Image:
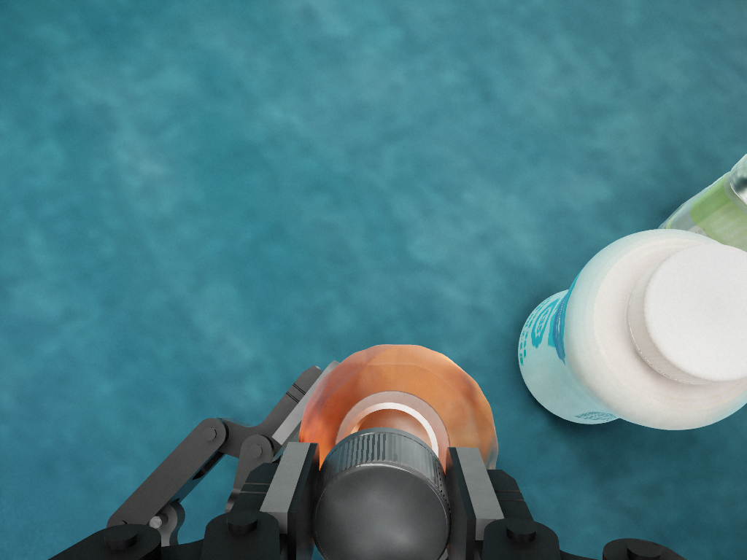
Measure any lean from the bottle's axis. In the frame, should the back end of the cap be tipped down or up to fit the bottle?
up
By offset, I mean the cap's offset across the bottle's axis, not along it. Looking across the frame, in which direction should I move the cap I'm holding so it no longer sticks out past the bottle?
To the right.
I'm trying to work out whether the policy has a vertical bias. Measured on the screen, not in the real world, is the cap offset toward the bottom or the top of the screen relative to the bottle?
Bottom
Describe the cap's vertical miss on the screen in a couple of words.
Too far down
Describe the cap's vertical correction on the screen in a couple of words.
Move it up
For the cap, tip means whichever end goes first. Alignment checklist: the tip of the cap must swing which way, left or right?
right
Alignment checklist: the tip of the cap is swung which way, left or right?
left
